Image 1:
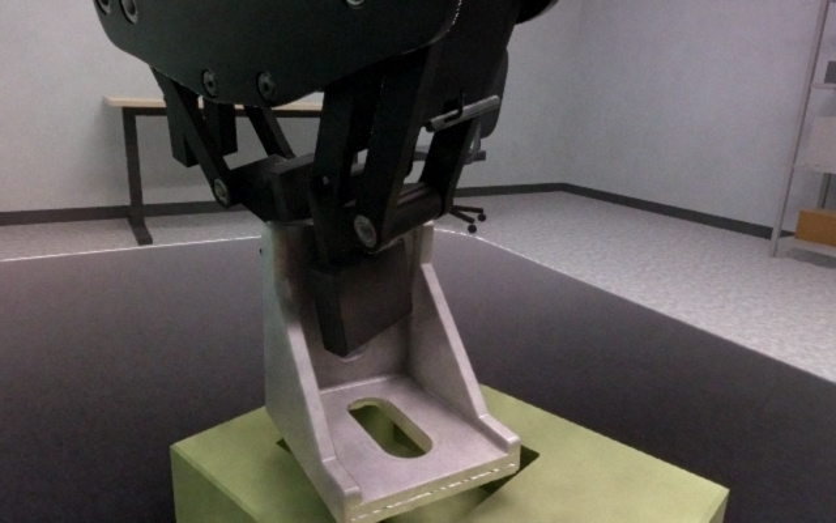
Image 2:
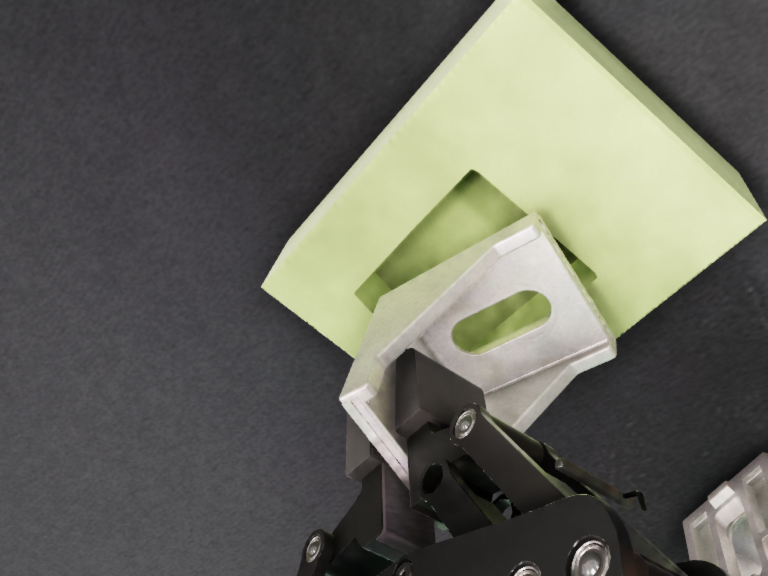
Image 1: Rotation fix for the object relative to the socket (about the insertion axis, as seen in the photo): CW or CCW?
CCW
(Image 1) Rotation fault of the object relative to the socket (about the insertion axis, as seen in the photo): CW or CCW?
CW
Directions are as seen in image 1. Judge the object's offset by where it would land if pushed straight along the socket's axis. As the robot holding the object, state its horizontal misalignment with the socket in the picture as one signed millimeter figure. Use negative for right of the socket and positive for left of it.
+4 mm
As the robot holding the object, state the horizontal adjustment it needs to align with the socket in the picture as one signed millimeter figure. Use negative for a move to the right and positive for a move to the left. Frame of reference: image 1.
-4 mm
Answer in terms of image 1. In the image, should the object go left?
No
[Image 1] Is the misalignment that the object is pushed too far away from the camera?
No
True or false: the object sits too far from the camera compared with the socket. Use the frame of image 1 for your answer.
False
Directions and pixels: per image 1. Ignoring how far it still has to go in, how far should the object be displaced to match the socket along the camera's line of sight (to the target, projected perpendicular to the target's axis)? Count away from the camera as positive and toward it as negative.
+6 mm
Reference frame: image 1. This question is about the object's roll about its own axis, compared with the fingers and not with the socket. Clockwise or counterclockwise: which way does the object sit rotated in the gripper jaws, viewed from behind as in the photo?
Clockwise
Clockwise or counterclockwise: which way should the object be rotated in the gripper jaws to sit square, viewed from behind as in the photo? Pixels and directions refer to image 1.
Counterclockwise
